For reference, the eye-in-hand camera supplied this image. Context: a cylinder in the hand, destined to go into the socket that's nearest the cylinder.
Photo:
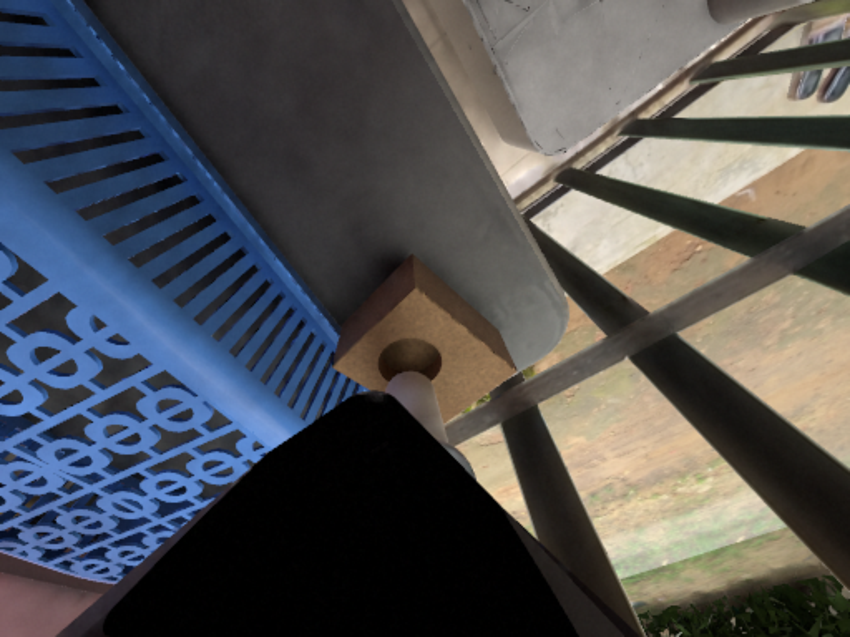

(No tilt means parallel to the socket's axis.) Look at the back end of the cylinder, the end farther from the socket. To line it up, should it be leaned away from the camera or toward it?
Away
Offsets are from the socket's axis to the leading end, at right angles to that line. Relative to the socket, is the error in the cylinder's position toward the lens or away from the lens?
Away from the lens
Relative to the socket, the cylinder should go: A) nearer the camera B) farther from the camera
A
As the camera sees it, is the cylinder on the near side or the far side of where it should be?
the far side
